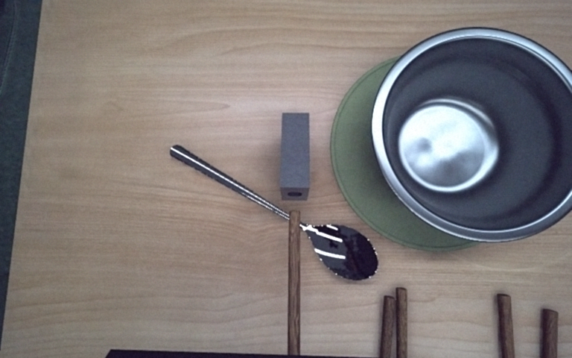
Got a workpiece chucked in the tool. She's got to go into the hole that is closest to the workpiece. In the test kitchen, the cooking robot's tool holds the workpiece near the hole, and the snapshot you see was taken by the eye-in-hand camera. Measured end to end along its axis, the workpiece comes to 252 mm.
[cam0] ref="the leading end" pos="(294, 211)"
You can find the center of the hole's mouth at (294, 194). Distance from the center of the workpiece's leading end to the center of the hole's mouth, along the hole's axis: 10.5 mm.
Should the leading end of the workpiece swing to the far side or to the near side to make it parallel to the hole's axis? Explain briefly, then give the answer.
If it were straight, the workpiece would be seen about 76° from end-on
It's seen about 70° from end-on
Its tail end leans 76 - 70 = 6° to the near side, so its leading end points to the far side
Final answer: Near side
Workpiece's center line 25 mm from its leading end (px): (294, 250)
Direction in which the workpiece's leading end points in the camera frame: [0.02, -0.89, 0.45]
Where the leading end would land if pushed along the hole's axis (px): (294, 195)
